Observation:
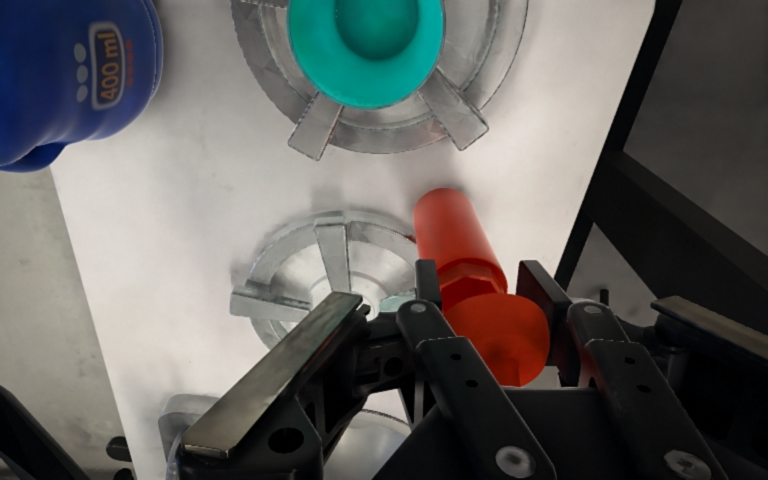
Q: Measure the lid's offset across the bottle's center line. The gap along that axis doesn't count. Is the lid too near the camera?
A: Yes
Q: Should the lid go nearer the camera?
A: No
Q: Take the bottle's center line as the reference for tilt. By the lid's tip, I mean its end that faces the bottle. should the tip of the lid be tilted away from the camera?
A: yes
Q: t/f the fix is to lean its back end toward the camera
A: true
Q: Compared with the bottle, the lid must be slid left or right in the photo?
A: Left
